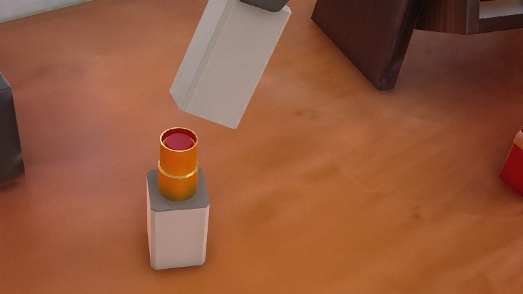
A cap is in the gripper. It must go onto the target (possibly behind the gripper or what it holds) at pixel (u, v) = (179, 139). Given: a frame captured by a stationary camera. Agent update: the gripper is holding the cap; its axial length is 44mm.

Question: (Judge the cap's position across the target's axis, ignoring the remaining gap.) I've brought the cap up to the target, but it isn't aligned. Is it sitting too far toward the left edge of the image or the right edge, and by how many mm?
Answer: The right edge, 7 mm

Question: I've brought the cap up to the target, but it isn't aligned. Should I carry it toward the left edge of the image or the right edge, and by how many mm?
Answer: The left edge, 7 mm

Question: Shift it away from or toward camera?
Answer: Toward

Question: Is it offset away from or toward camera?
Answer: Away

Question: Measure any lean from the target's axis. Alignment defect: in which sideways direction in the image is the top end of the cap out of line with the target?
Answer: Right

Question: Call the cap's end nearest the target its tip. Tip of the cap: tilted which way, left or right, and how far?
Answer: 21° to the left

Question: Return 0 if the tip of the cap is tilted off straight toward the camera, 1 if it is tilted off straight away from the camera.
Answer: 0

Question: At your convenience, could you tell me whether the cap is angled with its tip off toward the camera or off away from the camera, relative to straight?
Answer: Toward

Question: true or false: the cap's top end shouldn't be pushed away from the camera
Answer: true
